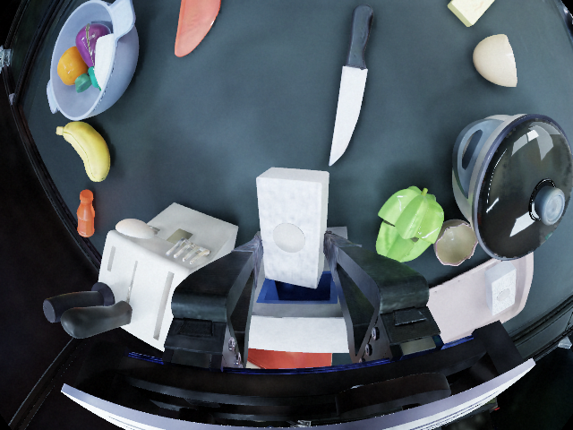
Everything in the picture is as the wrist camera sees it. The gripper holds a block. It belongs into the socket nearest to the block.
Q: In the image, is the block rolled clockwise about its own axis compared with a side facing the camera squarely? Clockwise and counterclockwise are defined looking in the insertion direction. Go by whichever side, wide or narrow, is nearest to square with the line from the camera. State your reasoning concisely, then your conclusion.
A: Across its leading end, its midline runs from [270, 269] to [320, 279]
Square to the camera, that would run from [268, 274] to [320, 273]
So it's rolled about 18° clockwise
So: Yes
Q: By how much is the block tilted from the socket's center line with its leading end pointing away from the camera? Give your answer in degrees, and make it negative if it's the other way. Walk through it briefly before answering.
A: If it were straight, the block would be seen about 51° from end-on
It's seen about 49° from end-on
Its back end leans 51 - 49 = 2° towards the camera, so its leading end points away from the camera
So: 2
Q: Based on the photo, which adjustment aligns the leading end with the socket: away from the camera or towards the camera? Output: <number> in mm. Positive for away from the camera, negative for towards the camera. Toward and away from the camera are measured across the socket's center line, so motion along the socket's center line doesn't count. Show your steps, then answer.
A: Leading end at [294, 274], socket at [298, 286]
Gap along the axis ≈ 2.5 mm
Pushed straight in, it lands at [295, 277]
Its miss has a component of 10.0 px away from the camera
Scale that way ≈ 0.95 px/mm
Offset = 10.0 / 0.95 = 10.5 mm
So: -10.5
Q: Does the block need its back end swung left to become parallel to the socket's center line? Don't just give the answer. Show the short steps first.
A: Leading end at [294, 274]
50 mm back along its center line: [294, 209]
If it were straight, that would be at [283, 208]
The difference has a component of 10.7 px right
At about 1.7 px/mm, that's 10.7 / 1.7 = 6.3 mm
Its back end leans asin(6.3 / 50) = 7° that way, so its leading end points left
So: Yes
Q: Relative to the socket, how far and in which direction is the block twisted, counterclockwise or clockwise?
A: It's twisted 9° clockwise.
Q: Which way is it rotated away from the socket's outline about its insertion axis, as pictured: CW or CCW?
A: CW
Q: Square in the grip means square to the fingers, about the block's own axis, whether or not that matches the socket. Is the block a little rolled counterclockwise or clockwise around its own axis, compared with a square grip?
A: Clockwise
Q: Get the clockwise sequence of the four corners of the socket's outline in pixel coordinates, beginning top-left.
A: [272, 274], [331, 273], [329, 300], [263, 299]
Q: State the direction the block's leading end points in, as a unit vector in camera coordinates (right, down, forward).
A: [0.03, 0.89, 0.46]
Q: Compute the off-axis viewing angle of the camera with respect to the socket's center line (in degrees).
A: 48°
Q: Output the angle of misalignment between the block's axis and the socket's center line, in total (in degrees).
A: 8°
